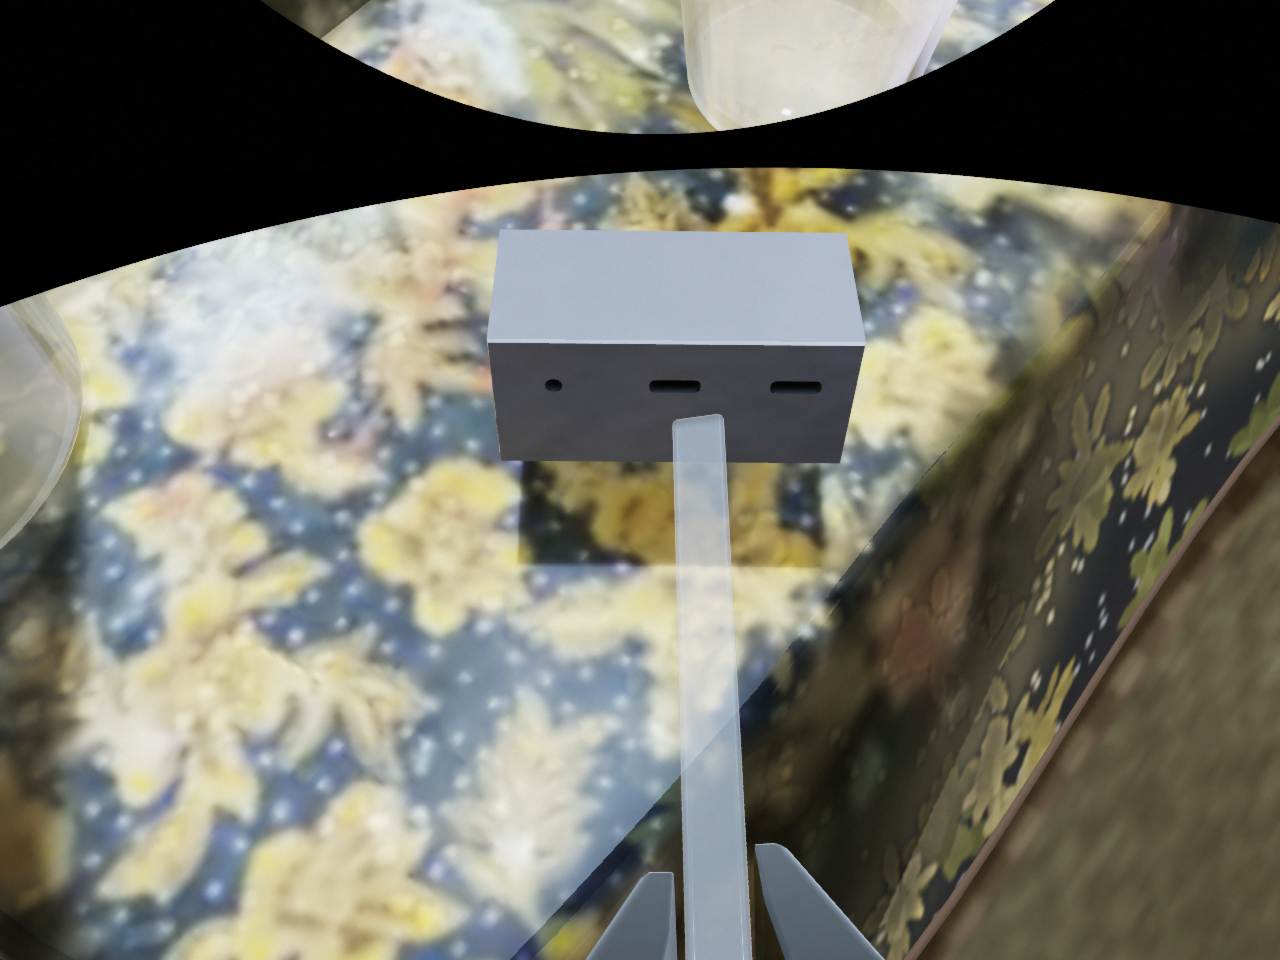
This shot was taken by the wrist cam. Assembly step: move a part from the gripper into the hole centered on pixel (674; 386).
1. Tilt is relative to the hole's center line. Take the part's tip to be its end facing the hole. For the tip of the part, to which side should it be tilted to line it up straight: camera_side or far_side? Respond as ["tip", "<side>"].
["tip", "far_side"]
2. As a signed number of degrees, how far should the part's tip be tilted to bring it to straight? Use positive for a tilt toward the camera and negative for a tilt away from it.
-8°
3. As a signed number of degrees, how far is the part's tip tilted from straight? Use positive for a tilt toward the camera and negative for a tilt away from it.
+8°
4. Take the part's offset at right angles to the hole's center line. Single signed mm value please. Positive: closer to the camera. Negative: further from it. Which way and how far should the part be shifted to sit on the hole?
-8
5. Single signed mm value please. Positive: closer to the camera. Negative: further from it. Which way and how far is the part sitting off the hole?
8
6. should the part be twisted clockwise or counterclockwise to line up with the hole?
clockwise
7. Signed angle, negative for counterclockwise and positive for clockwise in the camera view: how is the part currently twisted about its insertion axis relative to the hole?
-14°
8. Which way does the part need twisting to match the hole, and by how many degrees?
Clockwise, 14°
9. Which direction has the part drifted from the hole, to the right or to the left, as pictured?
It has drifted to the right.
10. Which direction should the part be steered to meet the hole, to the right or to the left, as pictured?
It should be steered to the left.
